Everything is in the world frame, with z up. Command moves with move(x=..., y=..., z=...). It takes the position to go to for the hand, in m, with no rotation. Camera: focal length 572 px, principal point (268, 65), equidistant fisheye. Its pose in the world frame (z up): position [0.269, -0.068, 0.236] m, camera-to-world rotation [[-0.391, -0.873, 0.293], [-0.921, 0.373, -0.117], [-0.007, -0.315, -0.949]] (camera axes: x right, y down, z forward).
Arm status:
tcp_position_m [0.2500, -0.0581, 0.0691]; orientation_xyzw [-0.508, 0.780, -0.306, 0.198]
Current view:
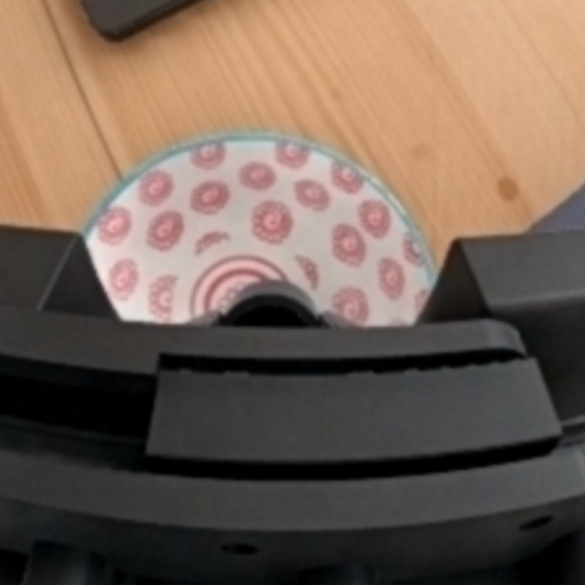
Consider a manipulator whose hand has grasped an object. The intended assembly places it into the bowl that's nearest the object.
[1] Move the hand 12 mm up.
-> move(x=0.2500, y=-0.0581, z=0.0811)

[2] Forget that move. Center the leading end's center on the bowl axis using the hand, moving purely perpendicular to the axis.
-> move(x=0.2533, y=-0.0515, z=0.0691)

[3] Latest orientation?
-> [-0.508, 0.780, -0.306, 0.198]
